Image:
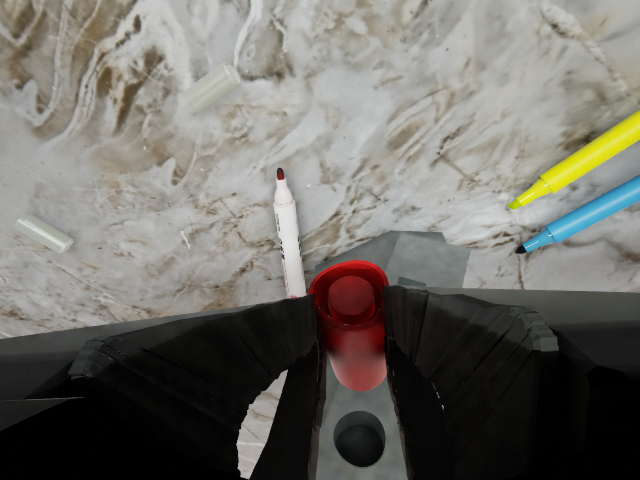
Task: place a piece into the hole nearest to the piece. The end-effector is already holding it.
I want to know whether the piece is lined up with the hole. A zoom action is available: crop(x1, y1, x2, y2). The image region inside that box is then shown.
crop(130, 120, 490, 480)
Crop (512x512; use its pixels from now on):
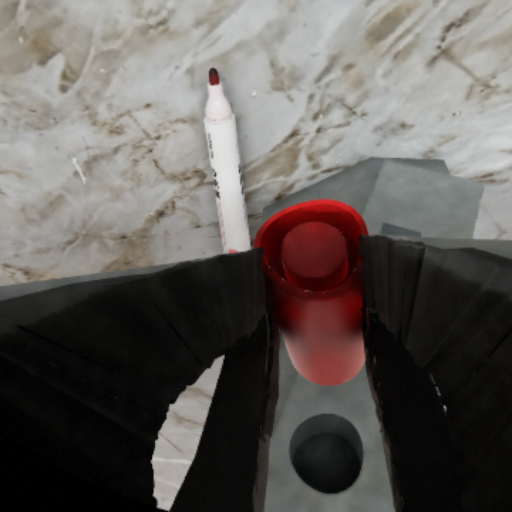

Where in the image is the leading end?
[327, 346]

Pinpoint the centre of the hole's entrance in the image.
[326, 451]

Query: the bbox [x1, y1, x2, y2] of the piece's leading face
[288, 309, 367, 386]

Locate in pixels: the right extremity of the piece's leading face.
[367, 346]

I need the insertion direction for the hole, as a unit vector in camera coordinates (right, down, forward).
[0.08, 0.71, 0.71]

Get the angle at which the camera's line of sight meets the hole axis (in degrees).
17°

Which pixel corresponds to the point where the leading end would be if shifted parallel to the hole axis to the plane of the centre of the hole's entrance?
[327, 452]

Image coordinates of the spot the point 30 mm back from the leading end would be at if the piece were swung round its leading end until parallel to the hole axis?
[328, 256]

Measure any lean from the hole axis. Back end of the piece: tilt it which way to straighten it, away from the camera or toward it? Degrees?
Away from the camera, 5°

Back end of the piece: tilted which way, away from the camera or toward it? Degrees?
Toward the camera, 5°

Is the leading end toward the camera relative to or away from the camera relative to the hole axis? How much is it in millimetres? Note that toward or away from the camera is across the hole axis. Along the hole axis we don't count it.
toward, 0.4 mm

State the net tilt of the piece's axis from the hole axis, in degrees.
6°
